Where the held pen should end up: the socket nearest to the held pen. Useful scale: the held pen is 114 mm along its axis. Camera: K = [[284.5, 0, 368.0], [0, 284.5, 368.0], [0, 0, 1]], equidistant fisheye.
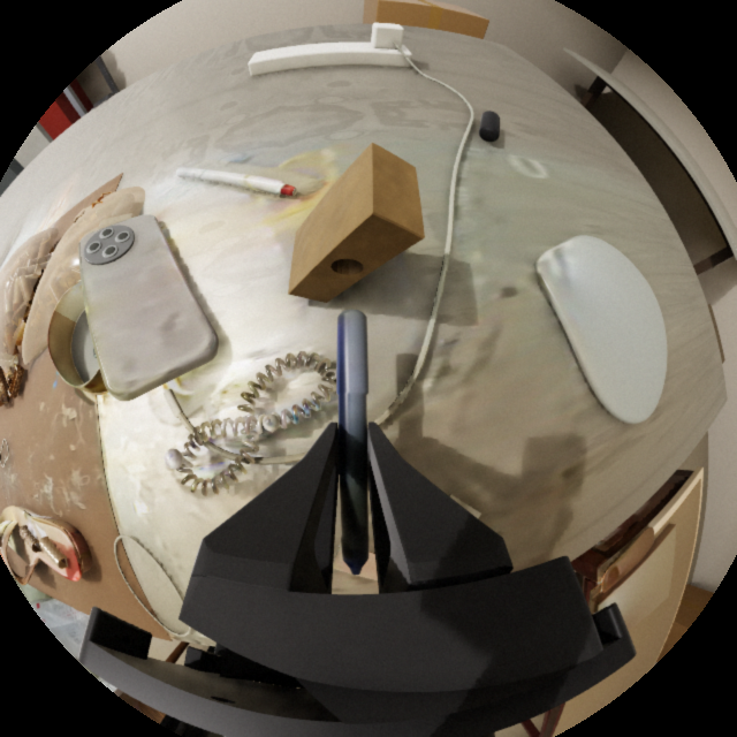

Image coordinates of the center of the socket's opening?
(347, 267)
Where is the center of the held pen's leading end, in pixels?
(352, 313)
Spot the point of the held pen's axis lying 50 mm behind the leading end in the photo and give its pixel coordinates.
(352, 431)
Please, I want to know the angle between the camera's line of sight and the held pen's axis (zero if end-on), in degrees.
69°
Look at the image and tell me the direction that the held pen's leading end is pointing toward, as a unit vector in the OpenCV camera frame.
[-0.01, -0.98, 0.17]
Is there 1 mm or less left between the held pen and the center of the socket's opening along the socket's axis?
No
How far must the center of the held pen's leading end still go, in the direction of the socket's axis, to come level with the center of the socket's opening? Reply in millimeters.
23.8 mm
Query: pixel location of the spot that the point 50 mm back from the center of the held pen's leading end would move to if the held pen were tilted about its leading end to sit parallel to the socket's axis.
(350, 431)
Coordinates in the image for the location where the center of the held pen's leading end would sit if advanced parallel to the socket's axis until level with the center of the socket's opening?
(353, 265)
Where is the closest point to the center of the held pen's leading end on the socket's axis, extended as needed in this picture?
(345, 314)
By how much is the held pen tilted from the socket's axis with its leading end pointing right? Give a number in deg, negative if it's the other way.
-1
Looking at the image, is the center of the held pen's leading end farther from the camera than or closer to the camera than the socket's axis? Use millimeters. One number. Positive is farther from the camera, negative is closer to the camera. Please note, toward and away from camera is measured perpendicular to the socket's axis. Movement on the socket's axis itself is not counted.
-1.5
